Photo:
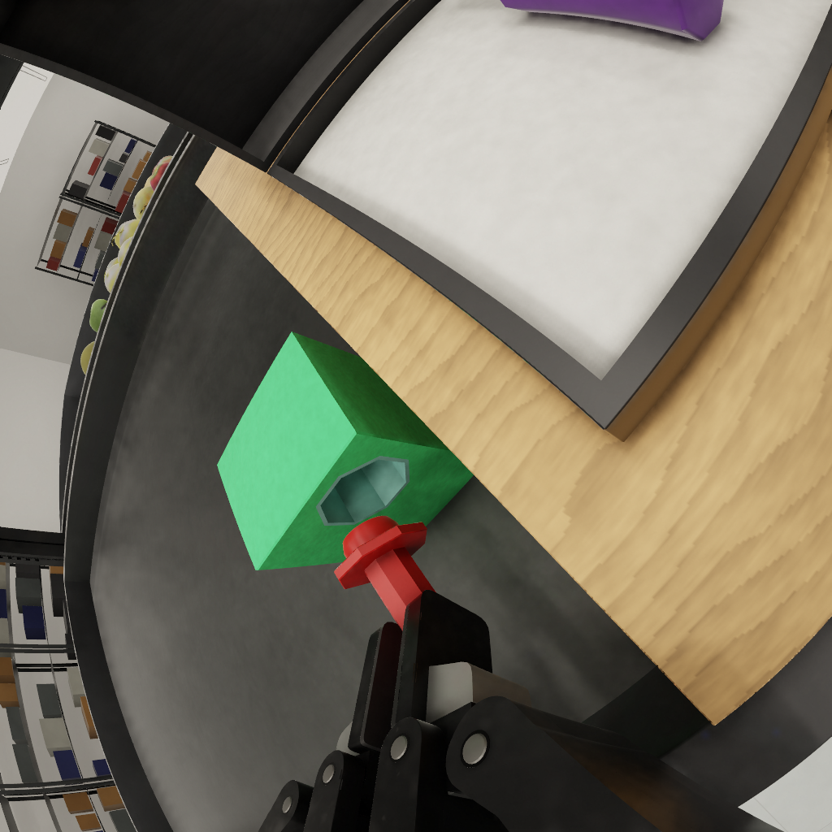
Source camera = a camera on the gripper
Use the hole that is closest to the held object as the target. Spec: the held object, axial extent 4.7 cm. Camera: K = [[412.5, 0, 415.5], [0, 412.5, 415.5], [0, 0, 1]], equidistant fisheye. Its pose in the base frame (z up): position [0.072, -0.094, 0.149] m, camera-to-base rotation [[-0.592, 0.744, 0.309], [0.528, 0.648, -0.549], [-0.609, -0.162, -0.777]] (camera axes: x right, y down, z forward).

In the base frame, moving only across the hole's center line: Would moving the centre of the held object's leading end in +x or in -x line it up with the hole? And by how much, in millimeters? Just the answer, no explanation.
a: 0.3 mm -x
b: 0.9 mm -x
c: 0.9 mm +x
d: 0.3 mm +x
b
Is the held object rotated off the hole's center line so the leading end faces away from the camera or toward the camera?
Toward
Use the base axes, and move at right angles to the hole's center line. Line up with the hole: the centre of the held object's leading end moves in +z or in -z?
-z
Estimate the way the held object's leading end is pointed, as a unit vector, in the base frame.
[-0.03, -1.00, 0.06]
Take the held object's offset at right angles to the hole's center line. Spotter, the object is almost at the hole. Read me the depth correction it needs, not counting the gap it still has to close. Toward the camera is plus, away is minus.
-6.3 mm
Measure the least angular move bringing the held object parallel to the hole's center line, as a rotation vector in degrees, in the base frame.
[4, 0, 2]
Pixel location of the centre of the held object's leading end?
(366, 531)
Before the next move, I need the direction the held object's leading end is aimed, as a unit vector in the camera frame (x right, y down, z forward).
[-0.54, -0.68, 0.49]
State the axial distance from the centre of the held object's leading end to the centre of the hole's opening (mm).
14.2 mm
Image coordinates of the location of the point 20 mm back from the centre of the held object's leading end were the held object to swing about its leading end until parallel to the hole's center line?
(401, 587)
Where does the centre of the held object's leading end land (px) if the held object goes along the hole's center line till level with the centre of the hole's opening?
(344, 495)
